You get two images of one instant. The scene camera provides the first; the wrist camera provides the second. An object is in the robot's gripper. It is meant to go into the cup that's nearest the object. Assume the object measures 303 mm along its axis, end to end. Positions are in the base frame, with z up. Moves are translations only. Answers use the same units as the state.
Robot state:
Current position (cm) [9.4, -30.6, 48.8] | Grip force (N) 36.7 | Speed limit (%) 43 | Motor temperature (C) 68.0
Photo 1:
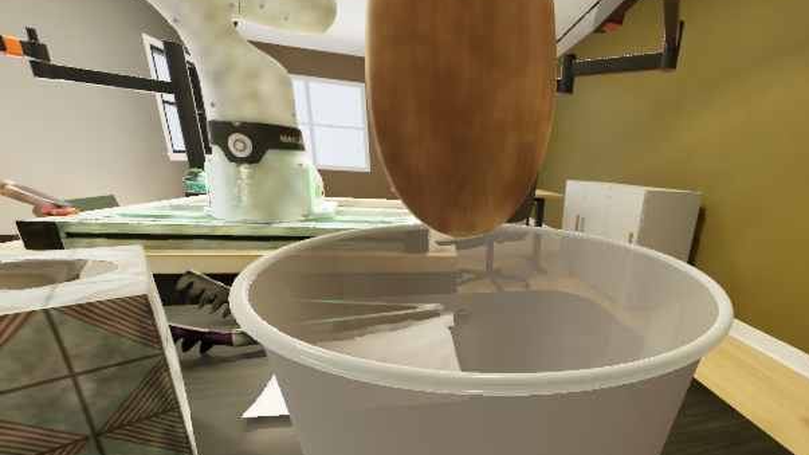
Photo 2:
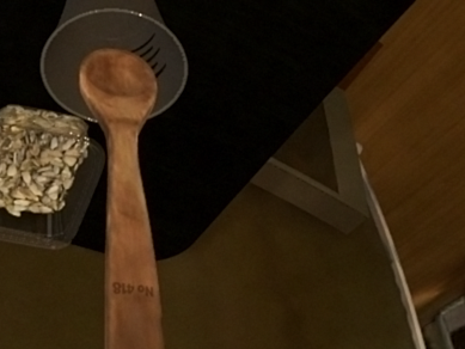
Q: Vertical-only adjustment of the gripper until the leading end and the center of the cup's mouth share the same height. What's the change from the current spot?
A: [0.0, 0.0, -0.2]
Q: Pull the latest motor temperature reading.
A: 68.0 C
